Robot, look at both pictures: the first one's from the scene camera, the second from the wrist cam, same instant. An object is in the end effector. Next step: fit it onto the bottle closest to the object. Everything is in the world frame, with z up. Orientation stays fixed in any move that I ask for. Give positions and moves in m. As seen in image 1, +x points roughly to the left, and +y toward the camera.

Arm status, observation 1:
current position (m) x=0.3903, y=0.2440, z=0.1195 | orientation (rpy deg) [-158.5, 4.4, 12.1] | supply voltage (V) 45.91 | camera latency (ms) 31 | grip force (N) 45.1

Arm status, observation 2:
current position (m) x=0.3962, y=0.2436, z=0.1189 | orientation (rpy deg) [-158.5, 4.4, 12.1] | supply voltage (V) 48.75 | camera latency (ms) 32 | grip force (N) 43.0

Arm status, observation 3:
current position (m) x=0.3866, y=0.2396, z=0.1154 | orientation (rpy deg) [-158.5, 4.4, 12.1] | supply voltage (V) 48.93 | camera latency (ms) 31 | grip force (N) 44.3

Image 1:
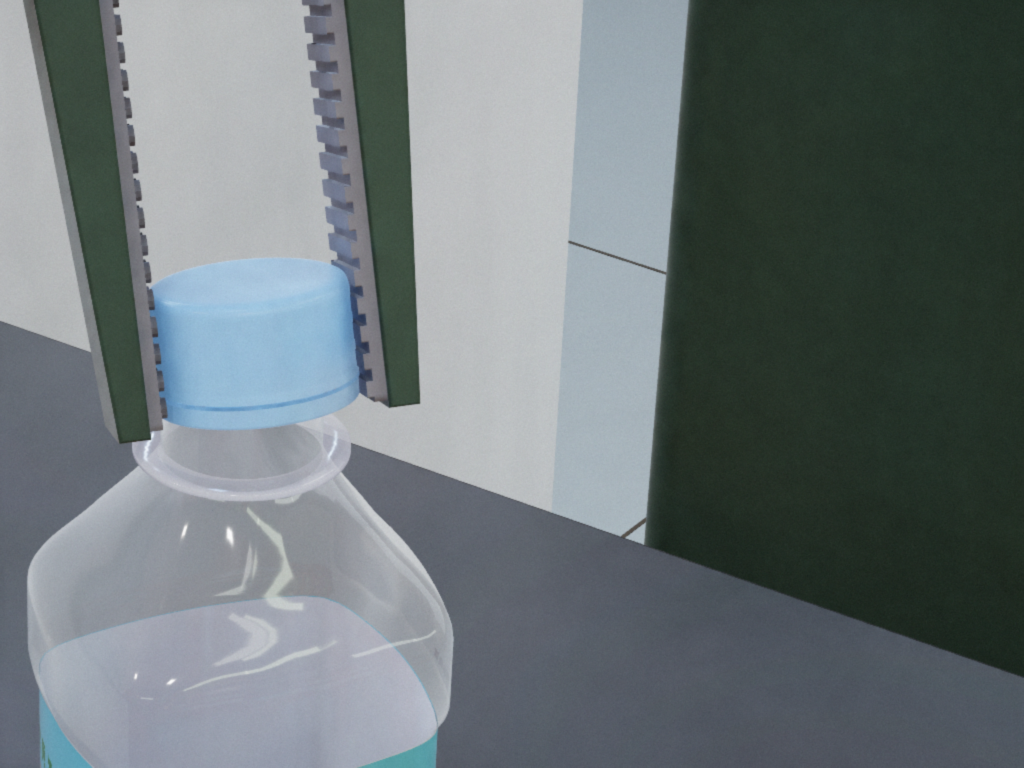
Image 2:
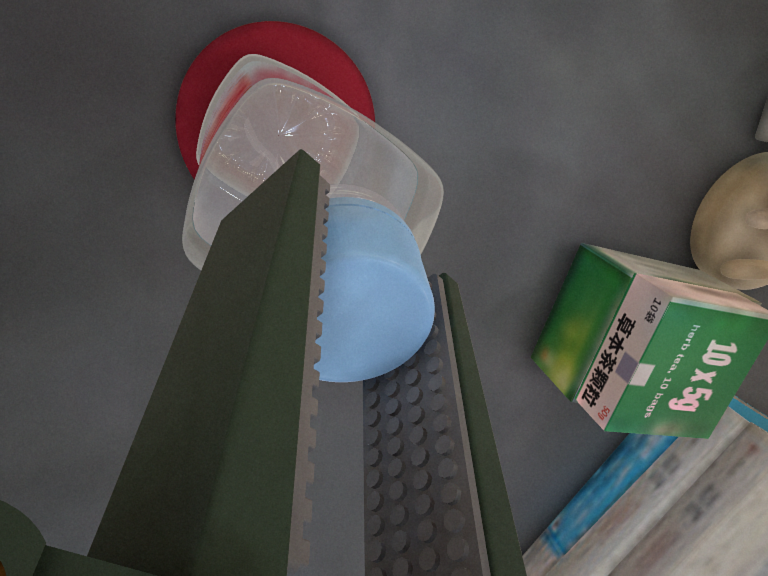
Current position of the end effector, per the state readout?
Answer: x=0.3866, y=0.2396, z=0.1154
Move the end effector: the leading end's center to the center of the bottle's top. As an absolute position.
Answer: x=0.3889, y=0.2389, z=0.1081
